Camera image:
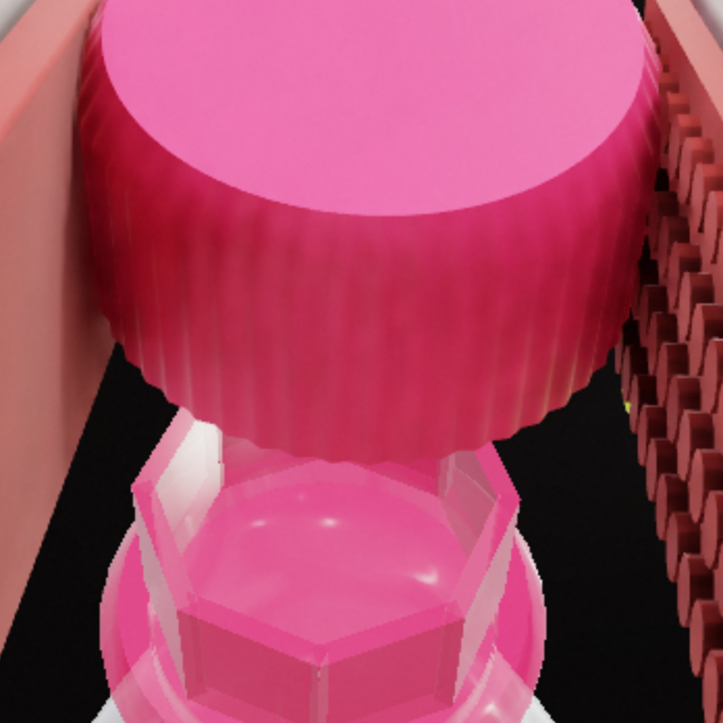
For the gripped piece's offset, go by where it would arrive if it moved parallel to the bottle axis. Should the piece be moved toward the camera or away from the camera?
toward the camera

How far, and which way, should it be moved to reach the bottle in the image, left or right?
1.9 mm left

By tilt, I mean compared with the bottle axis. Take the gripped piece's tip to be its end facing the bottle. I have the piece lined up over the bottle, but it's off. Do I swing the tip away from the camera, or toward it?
Away from the camera.
